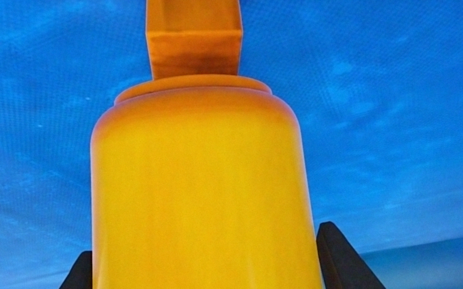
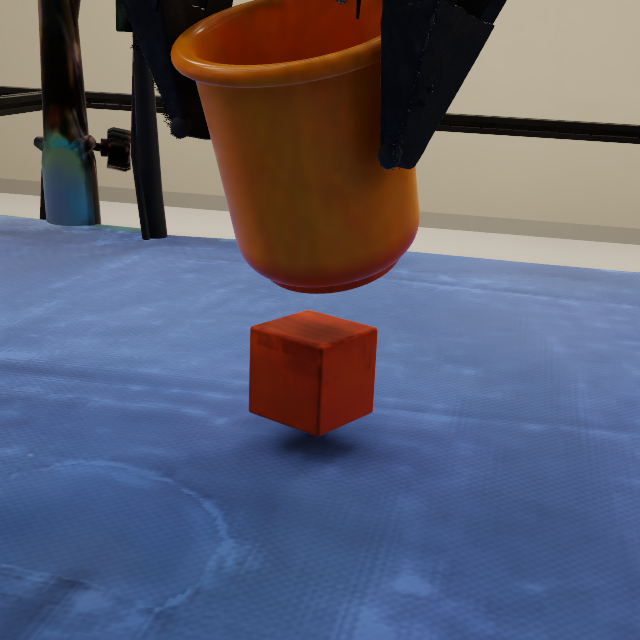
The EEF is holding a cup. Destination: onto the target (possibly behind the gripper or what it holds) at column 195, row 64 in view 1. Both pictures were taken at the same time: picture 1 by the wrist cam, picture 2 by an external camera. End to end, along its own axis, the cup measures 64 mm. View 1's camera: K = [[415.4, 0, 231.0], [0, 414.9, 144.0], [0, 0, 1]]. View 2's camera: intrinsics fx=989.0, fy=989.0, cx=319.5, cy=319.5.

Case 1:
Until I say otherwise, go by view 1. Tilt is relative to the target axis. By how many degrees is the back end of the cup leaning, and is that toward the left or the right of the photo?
2°, toward the right.
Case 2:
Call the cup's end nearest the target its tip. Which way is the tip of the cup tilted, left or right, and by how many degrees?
Left, 2 degrees
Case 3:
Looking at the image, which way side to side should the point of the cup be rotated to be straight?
Right
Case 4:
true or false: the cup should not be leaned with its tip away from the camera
false
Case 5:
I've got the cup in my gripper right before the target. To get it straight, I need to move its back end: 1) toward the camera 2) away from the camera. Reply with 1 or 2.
1
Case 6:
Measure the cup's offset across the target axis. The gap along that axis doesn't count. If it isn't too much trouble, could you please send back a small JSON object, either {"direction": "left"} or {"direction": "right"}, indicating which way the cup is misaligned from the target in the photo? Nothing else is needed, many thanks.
{"direction": "left"}
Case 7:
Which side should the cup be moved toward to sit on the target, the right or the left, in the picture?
right
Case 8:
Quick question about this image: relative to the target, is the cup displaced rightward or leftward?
It's displaced leftward.
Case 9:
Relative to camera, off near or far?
Near
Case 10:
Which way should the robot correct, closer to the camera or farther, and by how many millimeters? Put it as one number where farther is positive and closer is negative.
+7.8 mm
